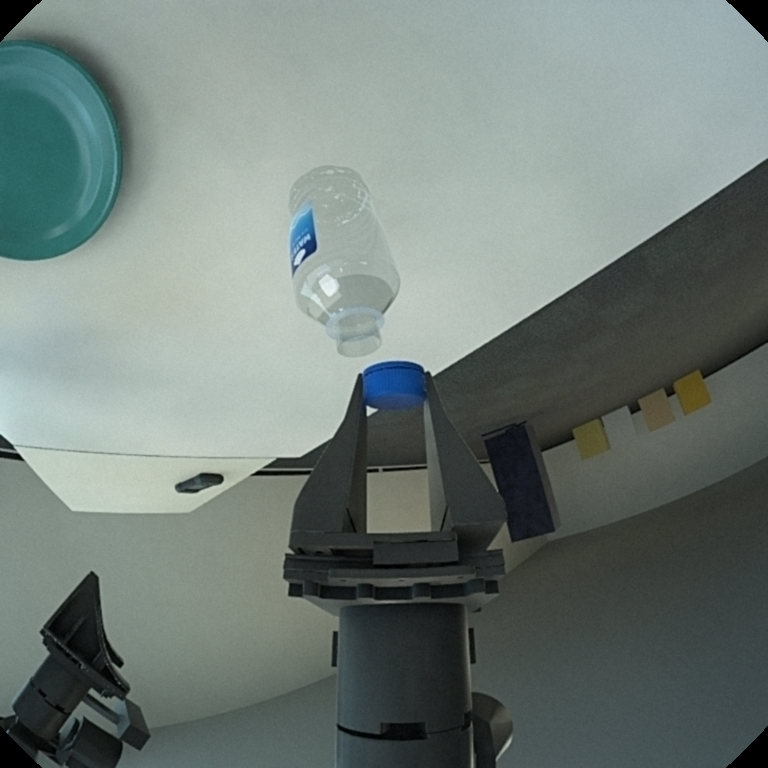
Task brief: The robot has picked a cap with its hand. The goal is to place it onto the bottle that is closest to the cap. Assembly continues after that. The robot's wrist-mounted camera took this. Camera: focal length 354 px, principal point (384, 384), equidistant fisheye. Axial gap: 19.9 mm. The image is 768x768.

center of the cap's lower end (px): (393, 372)
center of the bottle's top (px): (359, 346)
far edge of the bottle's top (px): (362, 356)
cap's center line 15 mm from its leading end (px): (395, 402)
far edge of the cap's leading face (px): (395, 382)
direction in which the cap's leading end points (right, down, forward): [-0.05, -0.94, 0.33]
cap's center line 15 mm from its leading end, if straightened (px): (400, 401)
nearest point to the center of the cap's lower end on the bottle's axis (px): (367, 380)
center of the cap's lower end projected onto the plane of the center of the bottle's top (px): (384, 337)
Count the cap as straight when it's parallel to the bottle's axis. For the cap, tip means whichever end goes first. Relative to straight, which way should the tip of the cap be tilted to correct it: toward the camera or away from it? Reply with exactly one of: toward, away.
away
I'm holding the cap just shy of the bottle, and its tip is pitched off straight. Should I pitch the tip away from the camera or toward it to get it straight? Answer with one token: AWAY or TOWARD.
AWAY
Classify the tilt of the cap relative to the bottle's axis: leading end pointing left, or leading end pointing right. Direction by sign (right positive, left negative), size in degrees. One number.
9.5
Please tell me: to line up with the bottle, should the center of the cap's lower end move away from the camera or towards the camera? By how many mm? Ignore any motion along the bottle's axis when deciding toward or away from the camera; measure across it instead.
away, 3 mm
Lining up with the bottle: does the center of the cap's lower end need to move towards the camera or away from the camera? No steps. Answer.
away
